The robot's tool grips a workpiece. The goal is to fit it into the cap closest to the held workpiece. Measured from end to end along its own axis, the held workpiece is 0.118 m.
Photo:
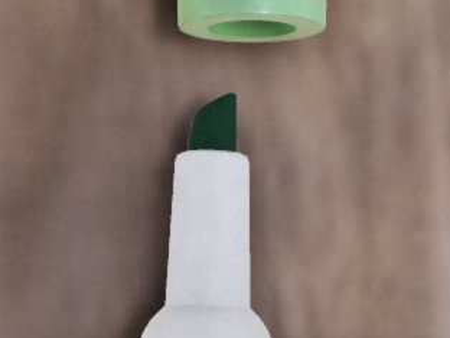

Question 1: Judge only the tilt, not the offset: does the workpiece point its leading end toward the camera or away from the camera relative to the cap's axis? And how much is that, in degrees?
away, 1.4 degrees
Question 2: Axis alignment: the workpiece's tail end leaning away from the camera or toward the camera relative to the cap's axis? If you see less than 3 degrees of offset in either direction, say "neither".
neither
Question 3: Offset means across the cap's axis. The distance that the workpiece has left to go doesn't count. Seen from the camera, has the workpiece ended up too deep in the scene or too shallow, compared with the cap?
Too deep
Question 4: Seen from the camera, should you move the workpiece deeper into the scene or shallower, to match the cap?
Shallower
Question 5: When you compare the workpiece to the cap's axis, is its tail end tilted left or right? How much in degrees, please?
left, 1.3 degrees
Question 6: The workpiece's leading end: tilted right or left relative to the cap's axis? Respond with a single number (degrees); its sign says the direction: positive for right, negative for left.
1.3
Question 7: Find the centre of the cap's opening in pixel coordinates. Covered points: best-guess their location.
(251, 29)
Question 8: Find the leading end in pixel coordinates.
(221, 93)
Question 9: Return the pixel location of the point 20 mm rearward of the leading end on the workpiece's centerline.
(216, 278)
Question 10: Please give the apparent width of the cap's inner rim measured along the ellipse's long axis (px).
90 px
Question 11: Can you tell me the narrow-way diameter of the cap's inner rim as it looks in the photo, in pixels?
17 px
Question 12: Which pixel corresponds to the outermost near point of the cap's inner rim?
(252, 19)
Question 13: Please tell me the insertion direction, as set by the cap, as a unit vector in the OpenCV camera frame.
[0.01, -1.00, -0.05]
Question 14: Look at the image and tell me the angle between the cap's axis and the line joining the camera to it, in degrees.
79.1 degrees
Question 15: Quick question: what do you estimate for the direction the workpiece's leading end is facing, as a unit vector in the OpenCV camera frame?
[0.03, -1.00, -0.02]
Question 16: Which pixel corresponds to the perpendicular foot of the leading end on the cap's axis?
(251, 91)
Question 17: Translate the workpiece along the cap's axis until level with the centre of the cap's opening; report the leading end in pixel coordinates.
(222, 31)
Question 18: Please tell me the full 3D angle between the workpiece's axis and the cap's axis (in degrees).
2.0 degrees
